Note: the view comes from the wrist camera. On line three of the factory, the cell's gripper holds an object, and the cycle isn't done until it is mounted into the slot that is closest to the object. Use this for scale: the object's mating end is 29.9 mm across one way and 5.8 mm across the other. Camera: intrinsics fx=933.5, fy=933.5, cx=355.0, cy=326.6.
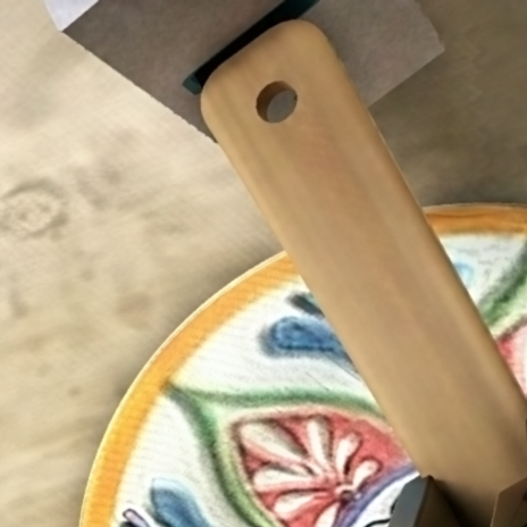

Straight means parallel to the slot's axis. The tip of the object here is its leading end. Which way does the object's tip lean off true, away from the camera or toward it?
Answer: Toward

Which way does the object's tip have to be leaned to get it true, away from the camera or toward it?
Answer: Away

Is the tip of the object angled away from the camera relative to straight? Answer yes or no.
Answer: no

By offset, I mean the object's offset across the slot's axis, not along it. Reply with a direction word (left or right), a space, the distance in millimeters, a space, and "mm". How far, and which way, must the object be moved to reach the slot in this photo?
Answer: right 1.9 mm

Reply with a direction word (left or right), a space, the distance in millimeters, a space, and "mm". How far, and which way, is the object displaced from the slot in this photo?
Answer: left 1.9 mm

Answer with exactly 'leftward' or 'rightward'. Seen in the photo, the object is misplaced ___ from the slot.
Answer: leftward
